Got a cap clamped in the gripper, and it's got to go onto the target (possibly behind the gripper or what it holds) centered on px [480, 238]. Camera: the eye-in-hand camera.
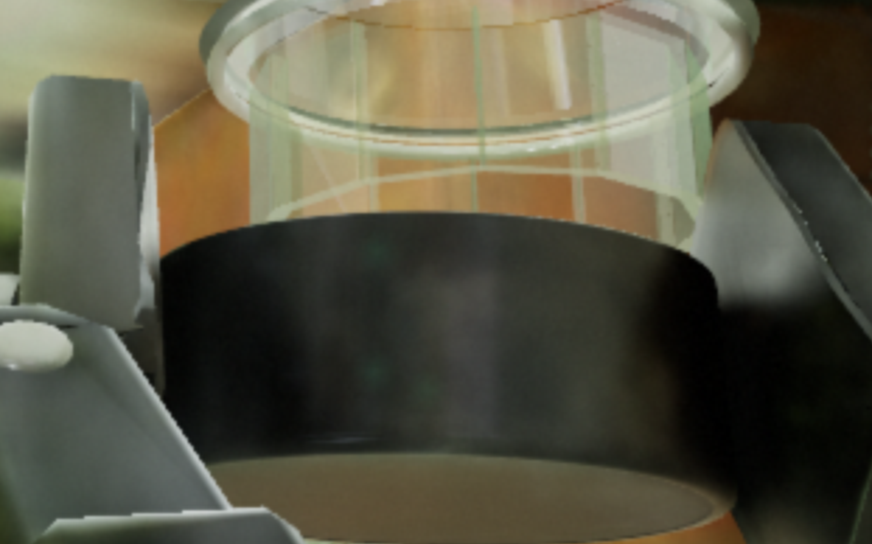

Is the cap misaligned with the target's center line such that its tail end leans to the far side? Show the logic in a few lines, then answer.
If it were straight, the cap would be seen about 74° from end-on
It's seen about 76° from end-on
Its tail end leans 76 - 74 = 2° to the far side, so its leading end points to the near side
Final answer: yes
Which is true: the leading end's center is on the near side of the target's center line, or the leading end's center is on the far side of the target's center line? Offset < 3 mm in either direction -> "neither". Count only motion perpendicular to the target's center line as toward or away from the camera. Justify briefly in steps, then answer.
Leading end at [423, 282], target at [480, 238]
Gap along the axis ≈ 6.3 mm
Pushed straight on, it lands at [421, 195]
Its miss has a component of 44.5 px to the near side
Scale that way ≈ 4.14 px/mm
Offset = 44.5 / 4.14 = 10.7 mm
Final answer: near side
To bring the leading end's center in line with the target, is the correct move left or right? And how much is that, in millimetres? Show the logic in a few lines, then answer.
Leading end at [423, 282], target at [480, 238]
Gap along the axis ≈ 6.3 mm
Pushed straight on, it lands at [421, 195]
Its miss has a component of 57.8 px left
Scale that way ≈ 14.34 px/mm
Offset = 57.8 / 14.34 = 4.0 mm
Final answer: 4.0 mm right
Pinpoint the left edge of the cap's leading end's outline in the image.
[145, 284]
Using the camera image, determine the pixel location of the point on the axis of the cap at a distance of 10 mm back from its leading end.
[426, 428]
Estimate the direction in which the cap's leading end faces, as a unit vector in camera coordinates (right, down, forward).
[0.04, -0.95, 0.31]
